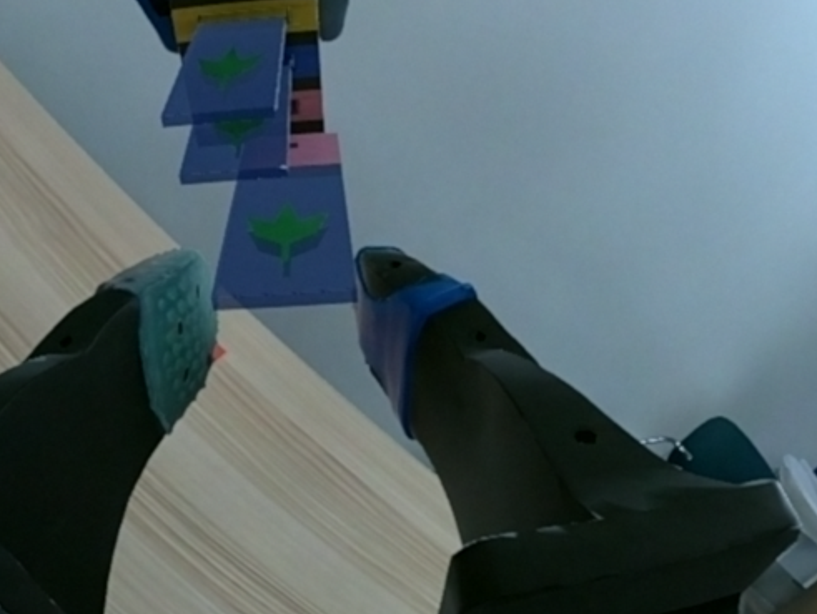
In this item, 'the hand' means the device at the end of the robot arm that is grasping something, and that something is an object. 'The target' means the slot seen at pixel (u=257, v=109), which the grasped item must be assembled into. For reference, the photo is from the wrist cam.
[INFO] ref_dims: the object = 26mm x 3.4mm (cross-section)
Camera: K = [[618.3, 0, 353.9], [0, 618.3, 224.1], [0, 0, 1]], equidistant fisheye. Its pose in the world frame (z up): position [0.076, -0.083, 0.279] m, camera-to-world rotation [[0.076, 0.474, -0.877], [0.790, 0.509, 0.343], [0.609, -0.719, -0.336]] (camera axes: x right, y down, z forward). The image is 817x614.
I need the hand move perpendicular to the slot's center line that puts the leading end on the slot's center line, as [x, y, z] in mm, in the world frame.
[-1.5, -6.2, -12.4]
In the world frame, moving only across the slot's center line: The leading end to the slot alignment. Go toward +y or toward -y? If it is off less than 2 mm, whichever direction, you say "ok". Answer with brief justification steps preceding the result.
Move to the right ≈ -11.5 mm, along [-0.01, 0.87, 0.49]
Move further from the camera ≈ 7.9 mm, along [-0.21, 0.48, -0.85]
y: -11.5 × 0.87 + 7.9 × 0.48 = -6.2 mm
So: -y
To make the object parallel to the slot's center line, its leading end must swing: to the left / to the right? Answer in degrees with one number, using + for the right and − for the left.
-1
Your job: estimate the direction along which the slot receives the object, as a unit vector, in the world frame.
[-0.98, -0.11, 0.17]
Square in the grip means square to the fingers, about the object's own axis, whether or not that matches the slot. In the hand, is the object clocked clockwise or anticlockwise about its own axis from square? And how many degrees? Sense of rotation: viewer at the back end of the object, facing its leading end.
0 degrees
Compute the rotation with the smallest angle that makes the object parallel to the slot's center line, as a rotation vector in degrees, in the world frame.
[0, 9, 6]
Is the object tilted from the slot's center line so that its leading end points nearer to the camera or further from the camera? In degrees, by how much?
11 degrees further
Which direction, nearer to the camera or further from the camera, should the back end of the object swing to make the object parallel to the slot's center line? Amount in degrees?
11 degrees further
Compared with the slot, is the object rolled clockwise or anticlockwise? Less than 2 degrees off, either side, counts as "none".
none
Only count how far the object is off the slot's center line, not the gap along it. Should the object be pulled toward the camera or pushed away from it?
pushed
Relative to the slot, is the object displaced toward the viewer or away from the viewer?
Toward the viewer
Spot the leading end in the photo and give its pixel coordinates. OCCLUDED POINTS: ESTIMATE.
(292, 140)
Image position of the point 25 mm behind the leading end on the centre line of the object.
(290, 177)
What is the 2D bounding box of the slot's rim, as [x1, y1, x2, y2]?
[216, 99, 298, 118]
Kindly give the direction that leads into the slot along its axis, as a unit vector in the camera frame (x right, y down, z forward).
[-0.06, -0.65, 0.76]
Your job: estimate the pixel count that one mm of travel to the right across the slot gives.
3.0
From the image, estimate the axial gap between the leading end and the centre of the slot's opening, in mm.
29.6
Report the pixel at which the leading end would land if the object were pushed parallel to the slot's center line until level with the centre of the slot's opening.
(294, 91)
